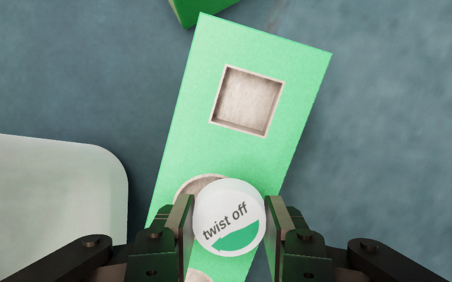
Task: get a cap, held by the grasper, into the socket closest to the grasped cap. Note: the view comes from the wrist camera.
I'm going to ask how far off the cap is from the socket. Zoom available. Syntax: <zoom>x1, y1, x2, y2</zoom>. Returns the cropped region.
<zoom>130, 62, 350, 282</zoom>
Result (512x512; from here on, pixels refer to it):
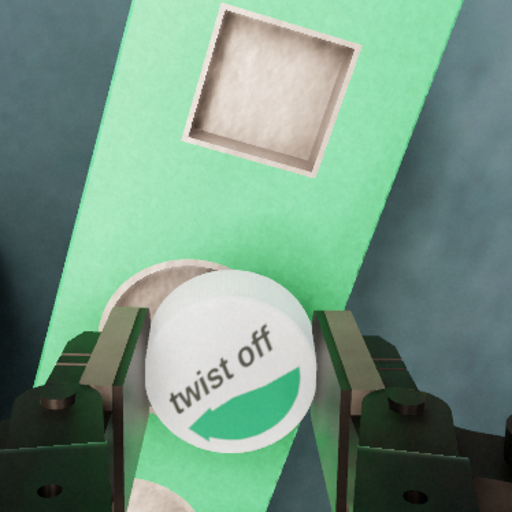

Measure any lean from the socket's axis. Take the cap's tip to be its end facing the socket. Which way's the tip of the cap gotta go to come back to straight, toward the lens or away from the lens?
Toward

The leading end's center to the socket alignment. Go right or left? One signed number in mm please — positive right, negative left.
-8.3

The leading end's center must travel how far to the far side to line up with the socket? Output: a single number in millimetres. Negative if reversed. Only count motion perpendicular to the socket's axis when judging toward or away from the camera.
2.1

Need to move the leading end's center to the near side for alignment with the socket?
No

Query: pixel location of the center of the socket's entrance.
(189, 343)

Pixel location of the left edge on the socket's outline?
(105, 340)

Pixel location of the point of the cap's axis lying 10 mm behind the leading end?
(230, 372)

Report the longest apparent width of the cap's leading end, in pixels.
167 px

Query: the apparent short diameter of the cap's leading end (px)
151 px

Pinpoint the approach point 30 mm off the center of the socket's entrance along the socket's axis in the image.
(182, 434)

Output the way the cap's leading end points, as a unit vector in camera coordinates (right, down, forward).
[0.01, -0.26, 0.97]

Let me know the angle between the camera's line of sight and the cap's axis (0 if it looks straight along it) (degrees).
27 degrees

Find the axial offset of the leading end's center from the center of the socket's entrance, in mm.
4.9 mm

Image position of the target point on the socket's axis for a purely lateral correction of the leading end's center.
(188, 355)

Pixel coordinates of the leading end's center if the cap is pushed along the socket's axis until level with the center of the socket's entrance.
(230, 335)
